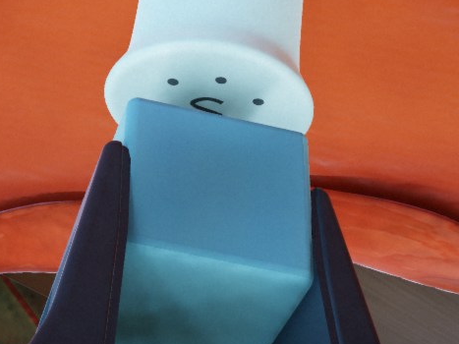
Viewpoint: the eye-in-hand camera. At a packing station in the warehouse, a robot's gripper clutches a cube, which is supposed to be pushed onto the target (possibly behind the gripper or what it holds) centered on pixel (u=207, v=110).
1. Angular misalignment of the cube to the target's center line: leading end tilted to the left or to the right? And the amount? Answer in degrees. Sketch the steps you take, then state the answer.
Leading end at (195,165)
20 mm back along its center line: (191,295)
If it were straight, that would be at (176,304)
The difference has a component of 13.1 px to the right
At about 8.2 px/mm, that's 13.1 / 8.2 = 1.6 mm
Its back end leans asin(1.6 / 20) = 5° that way, so its leading end points to the left
Final answer: 5° left
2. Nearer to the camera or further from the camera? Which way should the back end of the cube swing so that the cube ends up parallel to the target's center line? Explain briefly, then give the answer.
Leading end at (195,165)
20 mm back along its center line: (191,295)
If it were straight, that would be at (176,304)
The difference has a component of 9.4 px nearer to the camera
At about 3.64 px/mm, that's 9.4 / 3.64 = 2.6 mm
Its back end leans asin(2.6 / 20) = 7° that way, so its leading end points further from the camera
Final answer: Further
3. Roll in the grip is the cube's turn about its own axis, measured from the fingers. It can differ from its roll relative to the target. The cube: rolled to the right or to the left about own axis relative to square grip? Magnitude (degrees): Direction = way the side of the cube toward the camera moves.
2° left
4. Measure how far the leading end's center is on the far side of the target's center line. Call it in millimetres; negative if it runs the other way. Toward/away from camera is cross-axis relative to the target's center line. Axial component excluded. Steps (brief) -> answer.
Leading end at (195,165), target at (207,110)
Gap along the axis ≈ 10.2 mm
Pushed straight on, it lands at (203,102)
Its miss has a component of 8.2 px nearer to the camera
Scale that way ≈ 4.05 px/mm
Offset = 8.2 / 4.05 = 2.0 mm
Final answer: -2.0
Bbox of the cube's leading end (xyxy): [88, 90, 310, 232]
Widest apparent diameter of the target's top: 210 px
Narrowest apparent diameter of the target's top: 117 px
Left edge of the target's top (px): (102,96)
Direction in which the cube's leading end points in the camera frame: [0.05, -0.68, 0.73]
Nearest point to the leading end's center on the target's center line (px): (198,173)
